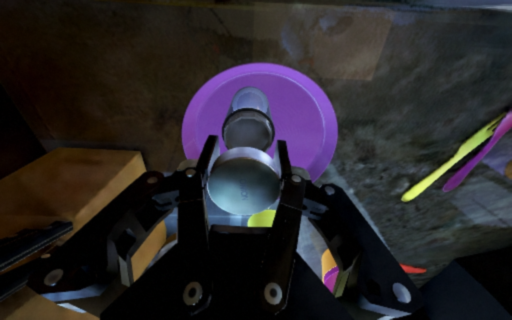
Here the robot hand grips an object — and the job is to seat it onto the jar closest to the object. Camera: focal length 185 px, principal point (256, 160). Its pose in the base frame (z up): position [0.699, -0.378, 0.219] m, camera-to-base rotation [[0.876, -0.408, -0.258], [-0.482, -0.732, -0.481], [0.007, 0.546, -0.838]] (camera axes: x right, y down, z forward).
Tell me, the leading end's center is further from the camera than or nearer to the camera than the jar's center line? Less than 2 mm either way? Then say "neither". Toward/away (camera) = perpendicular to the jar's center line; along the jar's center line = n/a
Further
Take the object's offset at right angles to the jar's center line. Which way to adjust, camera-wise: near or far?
Near.
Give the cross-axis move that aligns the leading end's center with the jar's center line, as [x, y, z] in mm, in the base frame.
[5.9, 8.1, 0.0]
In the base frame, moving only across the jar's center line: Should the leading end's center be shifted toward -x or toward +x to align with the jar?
+x
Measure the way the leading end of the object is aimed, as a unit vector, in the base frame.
[-0.03, -0.05, -1.00]
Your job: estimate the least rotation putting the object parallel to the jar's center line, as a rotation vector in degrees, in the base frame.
[3, -1, 0]
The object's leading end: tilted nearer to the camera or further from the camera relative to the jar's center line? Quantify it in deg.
3 deg further
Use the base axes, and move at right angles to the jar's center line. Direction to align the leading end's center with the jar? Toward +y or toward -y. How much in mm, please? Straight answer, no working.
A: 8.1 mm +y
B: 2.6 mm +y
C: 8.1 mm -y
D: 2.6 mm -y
A
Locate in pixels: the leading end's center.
(244, 177)
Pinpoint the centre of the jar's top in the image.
(248, 139)
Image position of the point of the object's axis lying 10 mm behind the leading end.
(244, 186)
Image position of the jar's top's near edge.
(249, 116)
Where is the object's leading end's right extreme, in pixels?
(278, 179)
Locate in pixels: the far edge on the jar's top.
(246, 160)
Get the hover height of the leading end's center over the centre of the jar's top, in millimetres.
33.2
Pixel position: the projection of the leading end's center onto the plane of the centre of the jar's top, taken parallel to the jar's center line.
(246, 151)
